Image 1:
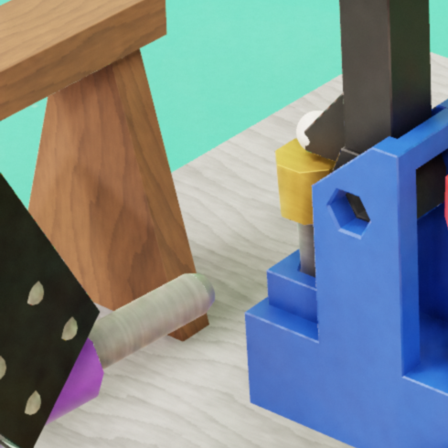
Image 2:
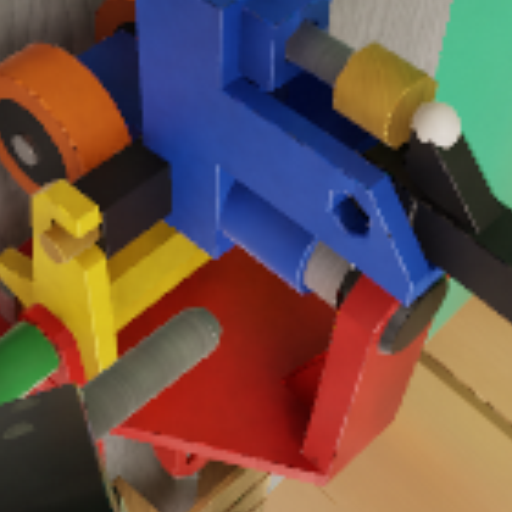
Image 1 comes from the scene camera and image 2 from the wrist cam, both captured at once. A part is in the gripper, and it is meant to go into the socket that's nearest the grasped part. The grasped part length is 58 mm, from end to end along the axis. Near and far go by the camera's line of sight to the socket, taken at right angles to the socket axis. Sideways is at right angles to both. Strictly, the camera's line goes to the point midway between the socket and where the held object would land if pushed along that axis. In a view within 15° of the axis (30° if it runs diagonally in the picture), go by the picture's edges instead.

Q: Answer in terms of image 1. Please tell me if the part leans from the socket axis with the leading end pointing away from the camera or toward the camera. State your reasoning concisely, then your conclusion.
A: If it were straight, the part would be seen about 52° from end-on
It's seen about 55° from end-on
Its rear end leans 55 - 52 = 3° away from the camera, so its leading end points toward the camera
Answer: Toward

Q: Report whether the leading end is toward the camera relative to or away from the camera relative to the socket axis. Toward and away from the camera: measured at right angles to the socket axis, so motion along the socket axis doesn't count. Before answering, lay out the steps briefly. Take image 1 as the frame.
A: Image 1: leading end at (203, 289), socket at (349, 213)
Image 2: leading end at (207, 322), socket at (348, 214)
Let g be the gap along the axis, d the offset away from image 1's camera, and s the offset downward in image 1
s ≈ -3.2 mm
In image 1 it looks 28.9 mm out along the axis: 0.75 g + 0.66 d = 28.9
In image 2 it looks -0.3 mm across the axis (down is positive): -0.93 d - 0.36 s = -0.3
Solving: g = 37.2 mm, d = 1.6 mm
Answer: Away

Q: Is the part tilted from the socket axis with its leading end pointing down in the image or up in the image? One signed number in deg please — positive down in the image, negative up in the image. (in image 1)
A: +4

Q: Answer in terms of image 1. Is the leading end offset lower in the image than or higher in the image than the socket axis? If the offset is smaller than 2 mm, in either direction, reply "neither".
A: Higher

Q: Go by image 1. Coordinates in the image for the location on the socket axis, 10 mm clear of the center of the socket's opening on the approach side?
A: (315, 236)

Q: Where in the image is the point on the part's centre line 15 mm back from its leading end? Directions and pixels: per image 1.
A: (141, 322)

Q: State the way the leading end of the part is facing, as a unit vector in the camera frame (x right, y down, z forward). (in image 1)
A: [0.65, -0.35, 0.67]

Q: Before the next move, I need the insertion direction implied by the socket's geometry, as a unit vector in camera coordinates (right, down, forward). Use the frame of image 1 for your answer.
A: [0.59, -0.40, 0.70]

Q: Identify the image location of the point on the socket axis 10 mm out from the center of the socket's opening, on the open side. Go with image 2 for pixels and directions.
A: (312, 243)

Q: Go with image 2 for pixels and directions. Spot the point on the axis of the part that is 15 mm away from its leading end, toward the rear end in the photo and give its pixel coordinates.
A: (141, 374)

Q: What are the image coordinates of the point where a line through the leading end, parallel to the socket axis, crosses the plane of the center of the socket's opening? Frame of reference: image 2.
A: (357, 206)

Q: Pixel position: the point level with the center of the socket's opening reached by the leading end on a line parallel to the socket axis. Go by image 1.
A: (334, 202)

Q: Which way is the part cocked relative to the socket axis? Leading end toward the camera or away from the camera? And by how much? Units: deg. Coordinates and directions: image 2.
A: 5° away

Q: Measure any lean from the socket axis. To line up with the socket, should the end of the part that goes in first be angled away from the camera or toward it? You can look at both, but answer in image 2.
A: toward
